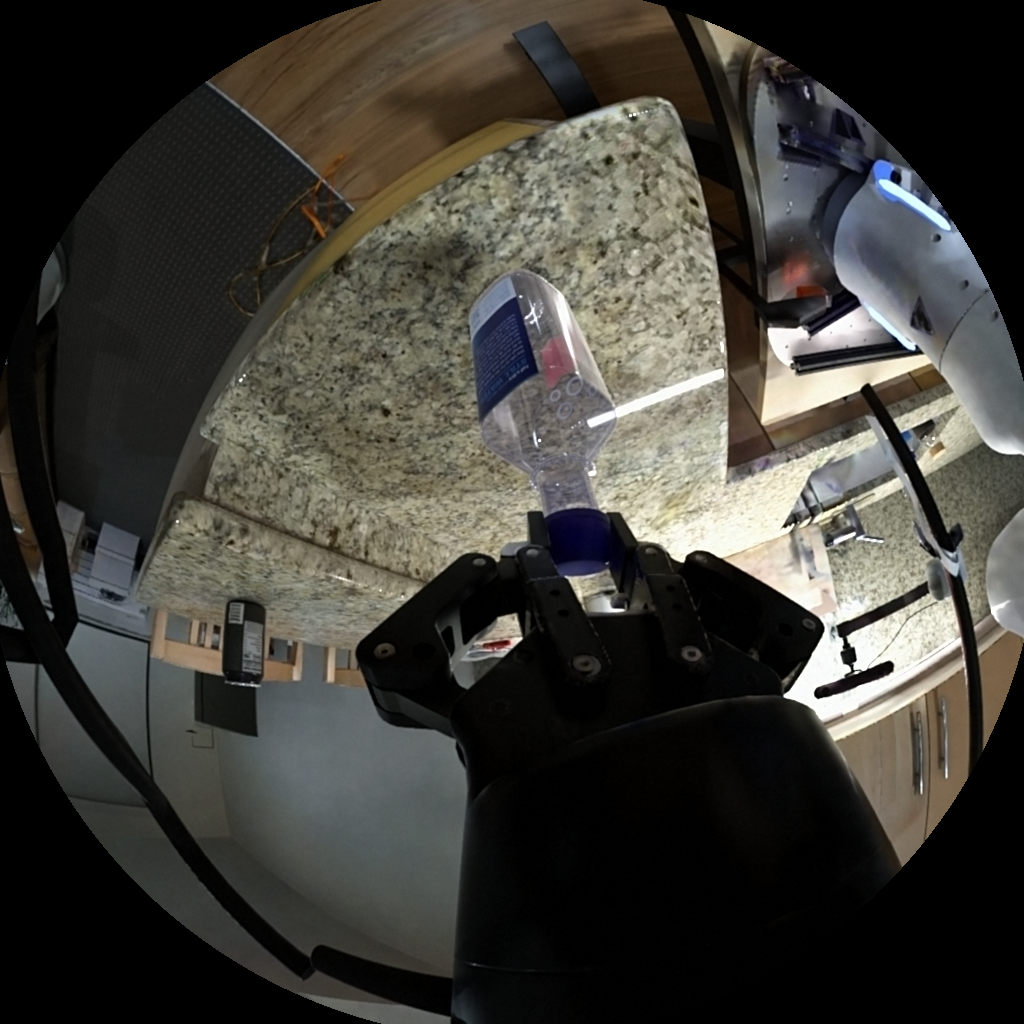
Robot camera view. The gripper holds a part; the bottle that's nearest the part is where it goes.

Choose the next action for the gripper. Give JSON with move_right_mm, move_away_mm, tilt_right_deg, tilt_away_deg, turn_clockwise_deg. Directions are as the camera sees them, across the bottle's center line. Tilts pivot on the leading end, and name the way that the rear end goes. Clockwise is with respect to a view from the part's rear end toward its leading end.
{"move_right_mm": -0.6, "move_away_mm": -2.6, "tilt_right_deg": 8, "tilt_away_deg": -1, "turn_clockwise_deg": 0}
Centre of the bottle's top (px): (571, 514)
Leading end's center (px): (575, 522)
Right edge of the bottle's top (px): (599, 508)
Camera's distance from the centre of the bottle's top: 16.4 cm
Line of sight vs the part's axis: 67.0 deg
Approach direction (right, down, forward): [-0.13, -0.88, 0.46]
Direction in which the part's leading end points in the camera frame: [0.00, -0.91, 0.42]
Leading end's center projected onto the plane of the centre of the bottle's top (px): (573, 516)
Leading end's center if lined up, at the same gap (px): (573, 520)
